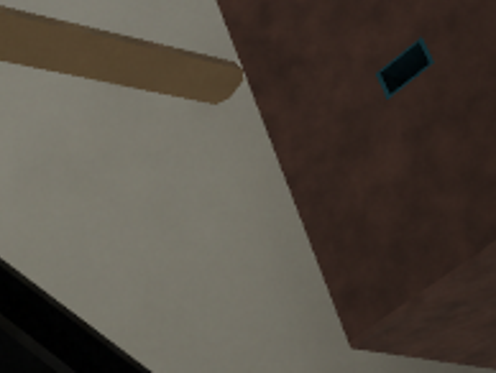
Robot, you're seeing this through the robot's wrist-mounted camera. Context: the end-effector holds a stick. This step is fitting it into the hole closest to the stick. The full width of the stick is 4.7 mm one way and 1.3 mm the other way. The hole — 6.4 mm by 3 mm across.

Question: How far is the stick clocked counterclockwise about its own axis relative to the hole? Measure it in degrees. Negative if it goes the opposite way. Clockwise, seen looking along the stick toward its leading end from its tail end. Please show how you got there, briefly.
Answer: Across its leading end, its midline runs from (219, 102) to (246, 67)
Matched to the hole, that would run from (215, 96) to (250, 73)
So it's rolled about 18° counterclockwise
=> 18
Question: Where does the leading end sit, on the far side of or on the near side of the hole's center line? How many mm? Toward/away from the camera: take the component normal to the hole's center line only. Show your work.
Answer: Leading end at (232, 84), hole at (404, 68)
Gap along the axis ≈ 28.5 mm
Pushed straight in, it lands at (419, 129)
Its miss has a component of 27.3 px to the near side
Scale that way ≈ 7.06 px/mm
Offset = 27.3 / 7.06 = 3.9 mm
=> 3.9 mm to the near side
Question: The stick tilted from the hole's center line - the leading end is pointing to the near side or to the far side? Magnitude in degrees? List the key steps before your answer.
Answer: Leading end at (232, 84)
30 mm back along its center line: (62, 47)
If it were straight, that would be at (2, 30)
The difference has a component of 52.1 px to the near side
At about 6.48 px/mm, that's 52.1 / 6.48 = 8.0 mm
Its tail end leans asin(8.0 / 30) = 15° that way, so its leading end points to the far side
=> 15° to the far side
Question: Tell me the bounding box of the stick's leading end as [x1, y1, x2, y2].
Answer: [215, 63, 250, 106]
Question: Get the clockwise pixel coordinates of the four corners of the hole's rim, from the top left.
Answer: (380, 72), (419, 41), (429, 63), (390, 94)
